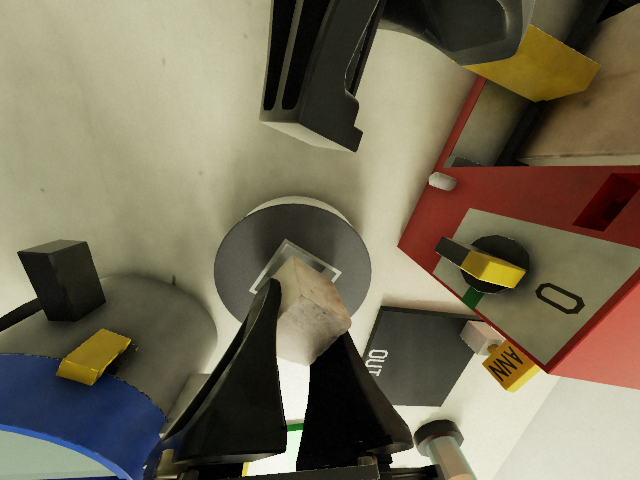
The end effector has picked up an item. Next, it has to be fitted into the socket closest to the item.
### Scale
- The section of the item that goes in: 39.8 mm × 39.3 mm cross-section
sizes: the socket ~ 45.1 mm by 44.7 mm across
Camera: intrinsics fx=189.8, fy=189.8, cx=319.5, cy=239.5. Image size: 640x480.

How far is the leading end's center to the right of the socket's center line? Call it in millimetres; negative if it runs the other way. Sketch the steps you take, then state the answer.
Leading end at (295, 287), socket at (295, 281)
Gap along the axis ≈ 8.0 mm
Pushed straight in, it lands at (295, 281)
Its miss has a component of 0.2 px to the right
Scale that way ≈ 1.34 px/mm
Offset = 0.2 / 1.34 = 0.1 mm
Final answer: 0.1

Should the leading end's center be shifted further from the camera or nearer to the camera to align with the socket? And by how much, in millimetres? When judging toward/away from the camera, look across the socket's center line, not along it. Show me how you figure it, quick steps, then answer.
Leading end at (295, 287), socket at (295, 281)
Gap along the axis ≈ 8.0 mm
Pushed straight in, it lands at (295, 281)
Its miss has a component of 0.1 px nearer to the camera
Scale that way ≈ 1.15 px/mm
Offset = 0.1 / 1.15 = 0.1 mm
Final answer: further, 0.1 mm

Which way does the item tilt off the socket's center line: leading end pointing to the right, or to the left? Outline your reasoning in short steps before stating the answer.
Leading end at (295, 287)
30 mm back along its center line: (301, 320)
If it were straight, that would be at (292, 319)
The difference has a component of 8.6 px to the right
At about 1.77 px/mm, that's 8.6 / 1.77 = 4.9 mm
Its rear end leans asin(4.9 / 30) = 9° that way, so its leading end points to the left
Final answer: left

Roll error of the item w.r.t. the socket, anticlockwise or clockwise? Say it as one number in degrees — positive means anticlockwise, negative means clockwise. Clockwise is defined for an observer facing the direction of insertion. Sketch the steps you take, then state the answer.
Across its leading end, its midline runs from (277, 306) to (313, 268)
Matched to the socket, that would run from (280, 307) to (310, 266)
So it's rolled about 8° clockwise
Final answer: -8

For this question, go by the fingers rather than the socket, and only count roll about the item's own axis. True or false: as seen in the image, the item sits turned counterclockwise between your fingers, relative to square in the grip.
False

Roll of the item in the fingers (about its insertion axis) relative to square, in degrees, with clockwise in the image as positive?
6°

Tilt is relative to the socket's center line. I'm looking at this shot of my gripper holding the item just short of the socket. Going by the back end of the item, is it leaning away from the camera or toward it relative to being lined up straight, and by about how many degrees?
Away from the camera, 3°

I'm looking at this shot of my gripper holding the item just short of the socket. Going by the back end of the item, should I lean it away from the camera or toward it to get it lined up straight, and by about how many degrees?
Toward the camera, 3°
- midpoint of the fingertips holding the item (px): (298, 299)
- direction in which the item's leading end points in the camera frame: [-0.23, -0.40, 0.89]
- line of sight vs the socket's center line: 33°
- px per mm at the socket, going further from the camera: 1.1
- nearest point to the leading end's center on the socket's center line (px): (294, 287)
